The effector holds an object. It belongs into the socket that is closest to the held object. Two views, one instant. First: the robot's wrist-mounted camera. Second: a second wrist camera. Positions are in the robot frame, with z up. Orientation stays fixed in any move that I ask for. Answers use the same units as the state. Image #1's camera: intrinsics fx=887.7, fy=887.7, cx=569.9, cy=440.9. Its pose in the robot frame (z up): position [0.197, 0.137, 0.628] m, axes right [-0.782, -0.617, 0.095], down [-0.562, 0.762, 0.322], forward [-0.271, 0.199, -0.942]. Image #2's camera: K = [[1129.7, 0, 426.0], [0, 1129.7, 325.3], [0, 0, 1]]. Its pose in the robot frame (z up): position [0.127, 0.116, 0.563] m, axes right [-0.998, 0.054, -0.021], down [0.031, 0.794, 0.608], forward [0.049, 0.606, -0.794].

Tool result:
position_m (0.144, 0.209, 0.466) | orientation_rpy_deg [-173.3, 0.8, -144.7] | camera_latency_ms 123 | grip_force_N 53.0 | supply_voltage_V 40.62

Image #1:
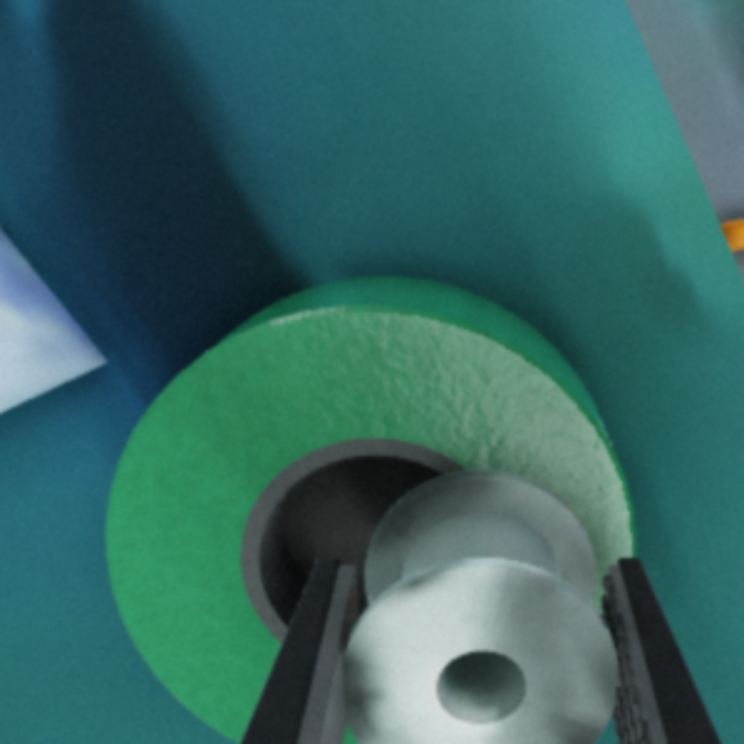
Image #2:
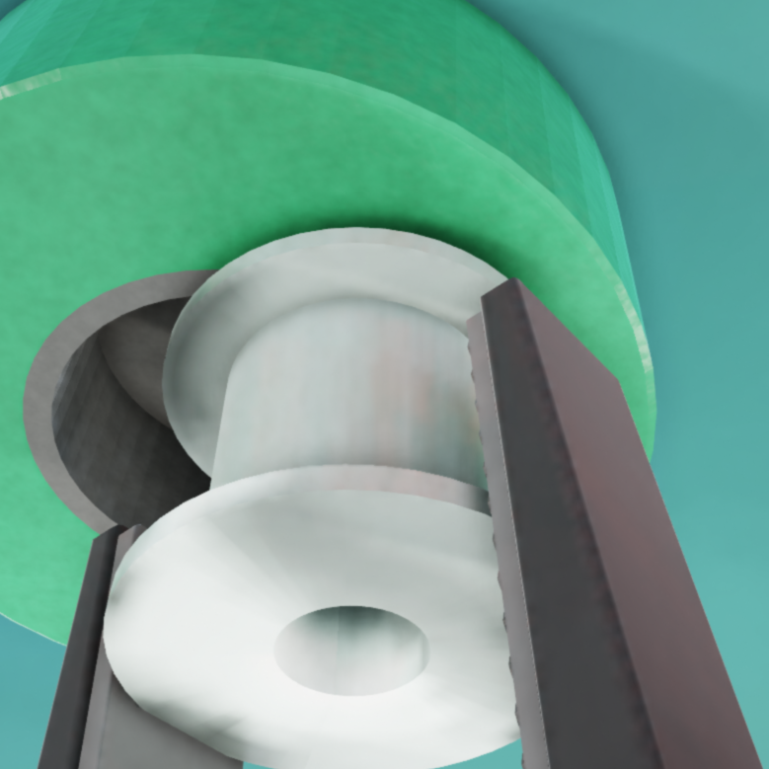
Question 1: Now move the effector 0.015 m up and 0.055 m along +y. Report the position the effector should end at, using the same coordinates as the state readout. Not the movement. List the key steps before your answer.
Now at (0.144, 0.209, 0.466)
Move by (0.000, 0.055, 0.015)
x: 0.144 + 0.000 = 0.144
y: 0.209 + 0.055 = 0.264
z: 0.466 + 0.015 = 0.481
Answer: (0.144, 0.264, 0.481)
